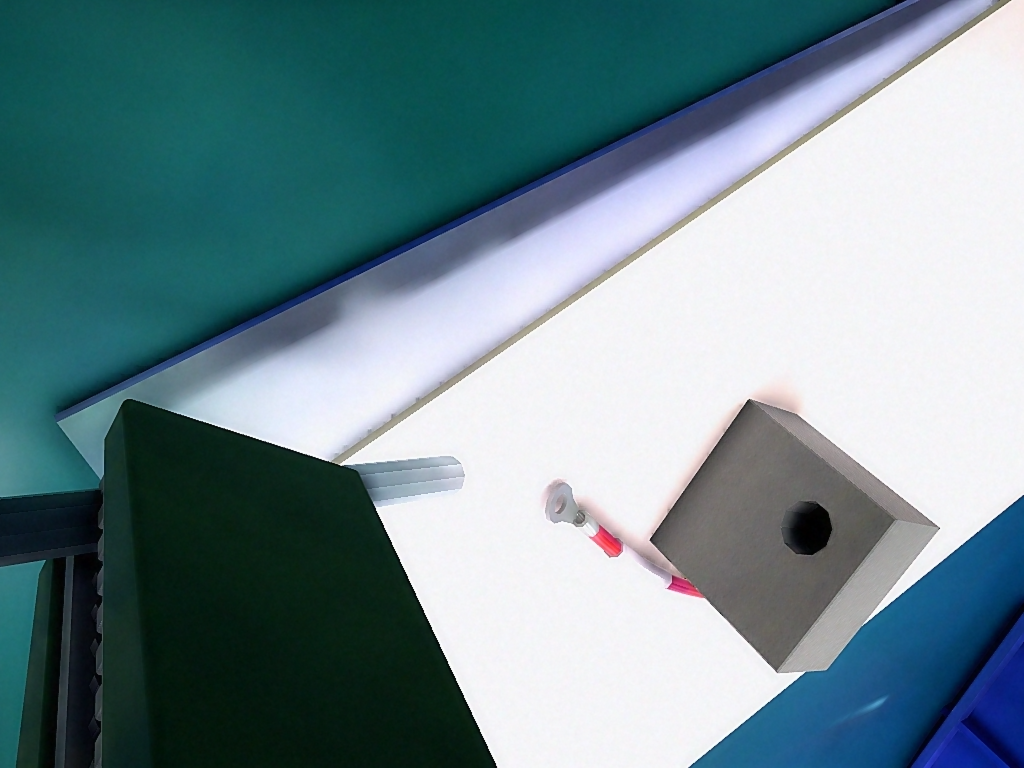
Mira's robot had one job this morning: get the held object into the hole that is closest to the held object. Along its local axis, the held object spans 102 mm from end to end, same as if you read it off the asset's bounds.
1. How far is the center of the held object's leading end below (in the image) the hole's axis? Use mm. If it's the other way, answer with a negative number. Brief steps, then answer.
Leading end at [452, 475], hole at [805, 527]
Gap along the axis ≈ 101.9 mm
Pushed straight in, it lands at [803, 527]
Its miss has a component of 0.6 px toward the bottom of the picture
Scale that way ≈ 4.85 px/mm
Offset = 0.6 / 4.85 = 0.1 mm
So: +0.1
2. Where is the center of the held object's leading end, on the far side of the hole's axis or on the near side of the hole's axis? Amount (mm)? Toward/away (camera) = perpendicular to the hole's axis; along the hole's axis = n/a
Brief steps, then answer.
Leading end at [452, 475], hole at [805, 527]
Gap along the axis ≈ 101.9 mm
Pushed straight in, it lands at [803, 527]
Its miss has a component of 2.0 px to the far side
Scale that way ≈ 4.51 px/mm
Offset = 2.0 / 4.51 = 0.4 mm
So: Far side, 0.4 mm
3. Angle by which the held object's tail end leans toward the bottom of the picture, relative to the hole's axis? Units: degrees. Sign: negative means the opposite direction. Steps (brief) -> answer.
Leading end at [452, 475]
50 mm back along its center line: [154, 512]
If it were straight, that would be at [92, 421]
The difference has a component of 78.2 px toward the bottom of the picture
At about 10.54 px/mm, that's 78.2 / 10.54 = 7.4 mm
Its tail end leans asin(7.4 / 50) = 9° that way, so its leading end points toward the top of the picture
So: +9
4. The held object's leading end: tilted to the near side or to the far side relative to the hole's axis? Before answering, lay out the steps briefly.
If it were straight, the held object would be seen about 46° from end-on
It's seen about 33° from end-on
Its tail end leans 46 - 33 = 13° to the near side, so its leading end points to the far side
So: Far side
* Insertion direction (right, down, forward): [0.67, 0.17, 0.72]
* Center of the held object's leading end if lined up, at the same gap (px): [454, 474]
